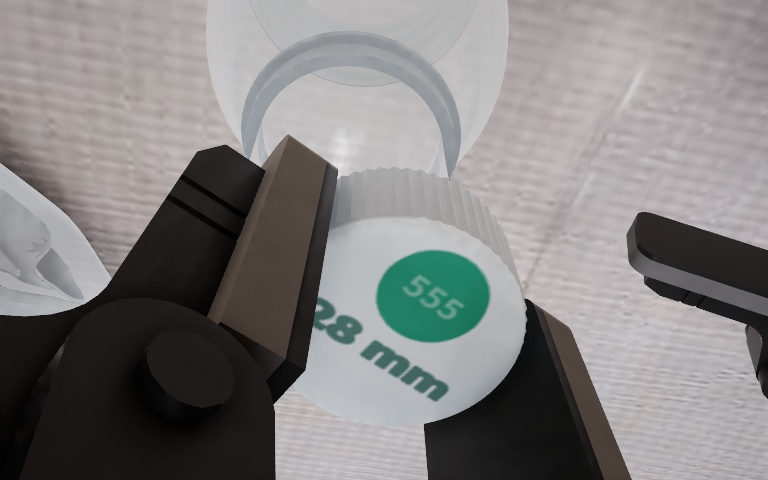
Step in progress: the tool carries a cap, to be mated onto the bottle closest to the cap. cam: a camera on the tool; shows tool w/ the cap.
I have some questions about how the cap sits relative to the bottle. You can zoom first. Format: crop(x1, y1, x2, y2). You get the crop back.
crop(180, 0, 610, 430)
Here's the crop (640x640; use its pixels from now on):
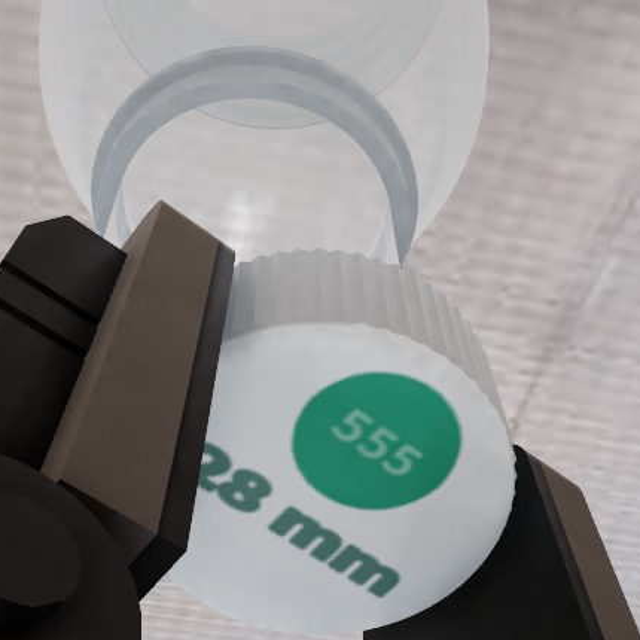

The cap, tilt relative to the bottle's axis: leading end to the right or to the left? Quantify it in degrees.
0°

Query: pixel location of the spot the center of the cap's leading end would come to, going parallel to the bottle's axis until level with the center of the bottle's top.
[315, 380]

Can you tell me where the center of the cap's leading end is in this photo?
[314, 407]

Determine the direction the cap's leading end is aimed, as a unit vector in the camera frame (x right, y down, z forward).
[0.01, -0.51, 0.86]

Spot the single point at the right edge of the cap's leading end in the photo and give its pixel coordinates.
[491, 417]

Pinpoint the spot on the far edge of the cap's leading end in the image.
[304, 542]

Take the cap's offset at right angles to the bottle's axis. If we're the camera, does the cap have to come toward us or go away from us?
toward us

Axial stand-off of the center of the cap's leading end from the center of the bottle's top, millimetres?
3.8 mm

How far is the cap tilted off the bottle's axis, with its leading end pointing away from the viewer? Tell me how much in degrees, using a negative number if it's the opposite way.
7

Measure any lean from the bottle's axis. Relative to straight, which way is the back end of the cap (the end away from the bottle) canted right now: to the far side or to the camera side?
Camera side

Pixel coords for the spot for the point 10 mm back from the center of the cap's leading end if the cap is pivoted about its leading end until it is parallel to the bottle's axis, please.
[314, 489]
